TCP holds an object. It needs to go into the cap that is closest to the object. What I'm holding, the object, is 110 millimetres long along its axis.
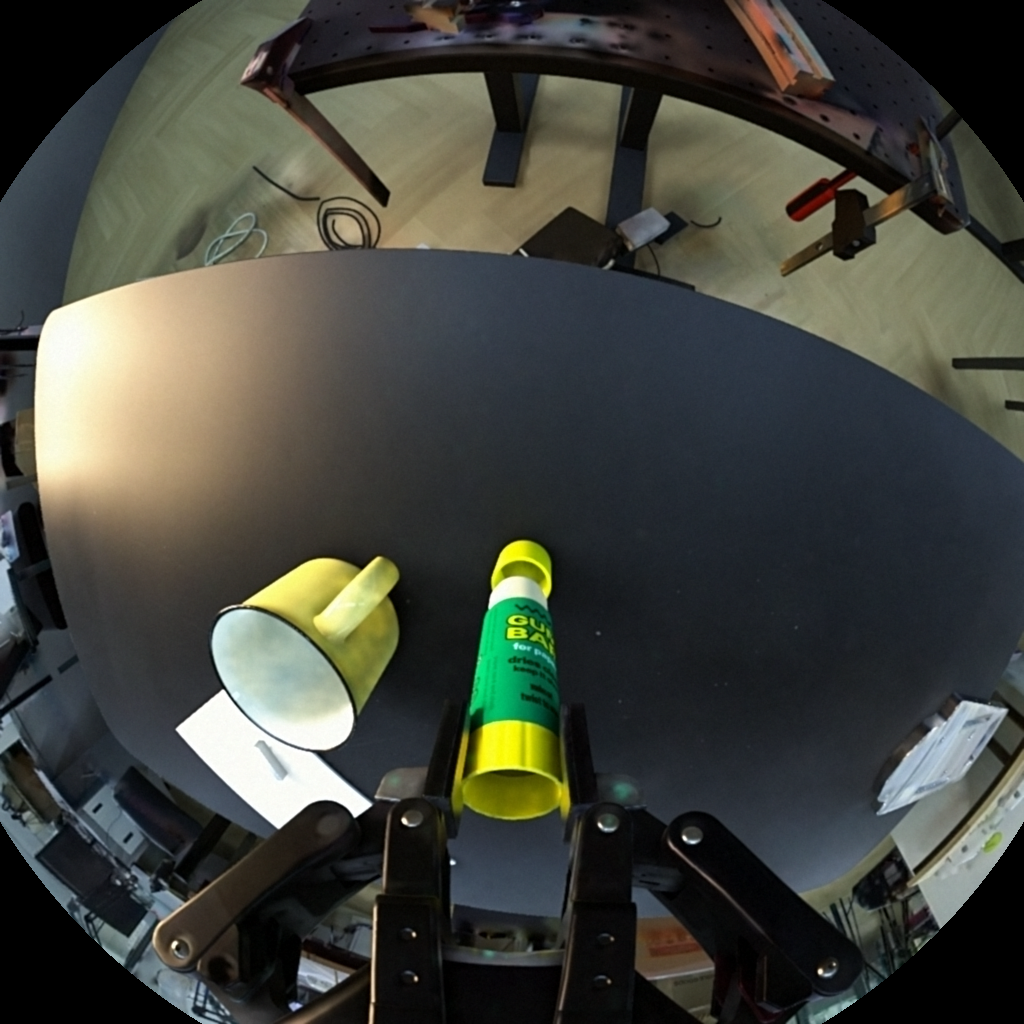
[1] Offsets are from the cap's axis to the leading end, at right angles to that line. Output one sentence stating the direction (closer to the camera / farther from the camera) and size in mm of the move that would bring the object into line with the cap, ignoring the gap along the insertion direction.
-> Move it 2 mm closer to the camera.
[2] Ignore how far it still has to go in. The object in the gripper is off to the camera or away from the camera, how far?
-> Away from the camera, 2 mm.
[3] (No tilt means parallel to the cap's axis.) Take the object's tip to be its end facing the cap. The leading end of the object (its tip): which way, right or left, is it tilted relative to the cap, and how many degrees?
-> Left, 4°
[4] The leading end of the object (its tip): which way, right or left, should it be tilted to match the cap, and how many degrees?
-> Right, 4°
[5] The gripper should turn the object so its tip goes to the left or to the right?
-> So the tip goes to the right.
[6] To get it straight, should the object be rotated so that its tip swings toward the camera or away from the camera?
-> Away from the camera
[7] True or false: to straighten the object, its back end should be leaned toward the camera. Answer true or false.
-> true
